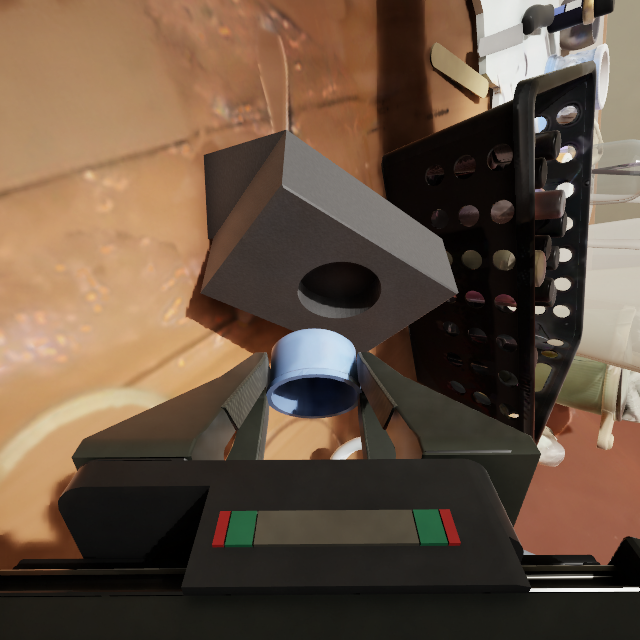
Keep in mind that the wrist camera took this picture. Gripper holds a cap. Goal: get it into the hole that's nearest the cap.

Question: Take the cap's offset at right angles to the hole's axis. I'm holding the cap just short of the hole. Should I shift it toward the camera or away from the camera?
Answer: I should shift it toward the camera.
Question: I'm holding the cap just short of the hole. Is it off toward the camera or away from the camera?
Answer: It's off away from the camera.
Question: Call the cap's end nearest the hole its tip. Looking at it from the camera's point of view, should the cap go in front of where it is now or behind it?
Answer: front
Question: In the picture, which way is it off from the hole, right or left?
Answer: left
